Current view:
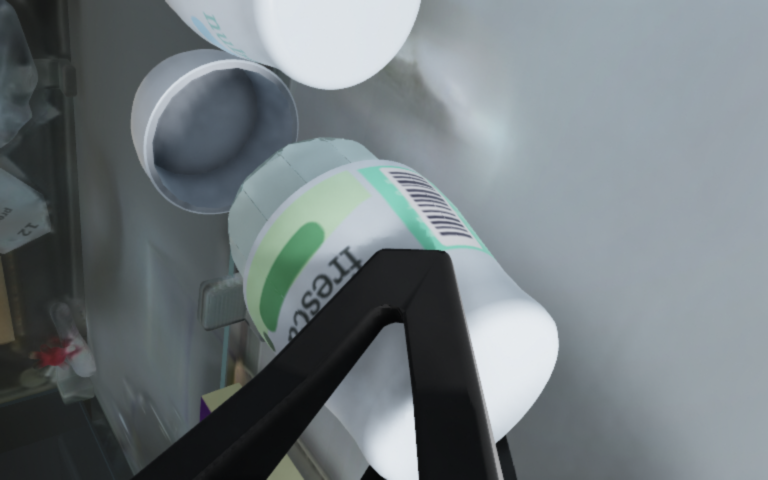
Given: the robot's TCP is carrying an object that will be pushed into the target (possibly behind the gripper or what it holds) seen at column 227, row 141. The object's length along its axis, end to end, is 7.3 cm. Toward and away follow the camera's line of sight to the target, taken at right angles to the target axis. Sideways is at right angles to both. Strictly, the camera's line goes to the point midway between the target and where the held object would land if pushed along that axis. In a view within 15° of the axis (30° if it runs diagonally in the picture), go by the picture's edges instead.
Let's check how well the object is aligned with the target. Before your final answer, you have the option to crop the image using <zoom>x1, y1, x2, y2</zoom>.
<zoom>70, 0, 490, 420</zoom>
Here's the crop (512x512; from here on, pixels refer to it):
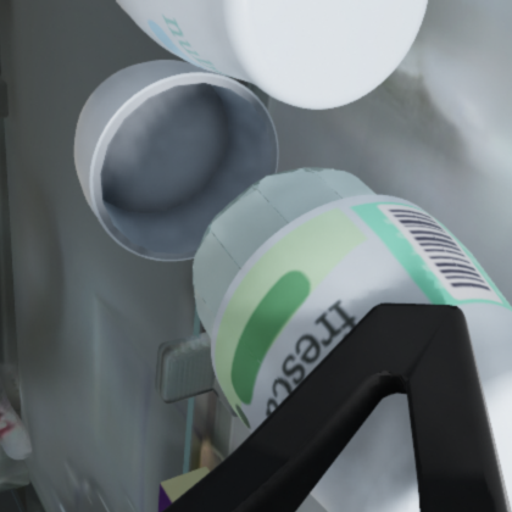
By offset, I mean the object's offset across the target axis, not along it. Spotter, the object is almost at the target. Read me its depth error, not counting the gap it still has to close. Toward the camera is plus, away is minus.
+2.4 mm
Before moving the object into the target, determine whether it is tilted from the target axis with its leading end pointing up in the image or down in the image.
up
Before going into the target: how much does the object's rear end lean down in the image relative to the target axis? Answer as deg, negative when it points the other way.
5
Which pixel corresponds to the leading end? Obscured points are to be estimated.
(290, 259)
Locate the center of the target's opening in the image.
(191, 172)
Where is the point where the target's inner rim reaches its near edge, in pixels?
(127, 115)
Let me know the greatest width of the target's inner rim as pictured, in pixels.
182 px
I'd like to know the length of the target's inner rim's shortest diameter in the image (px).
154 px
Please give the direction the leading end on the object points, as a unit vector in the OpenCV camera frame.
[-0.53, -0.55, 0.65]
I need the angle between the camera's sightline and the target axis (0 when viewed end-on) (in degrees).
35 degrees
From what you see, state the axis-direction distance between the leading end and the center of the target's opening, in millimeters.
52.5 mm
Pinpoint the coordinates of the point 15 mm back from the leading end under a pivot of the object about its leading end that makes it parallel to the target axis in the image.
(327, 292)
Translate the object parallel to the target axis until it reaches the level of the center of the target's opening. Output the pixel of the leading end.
(186, 166)
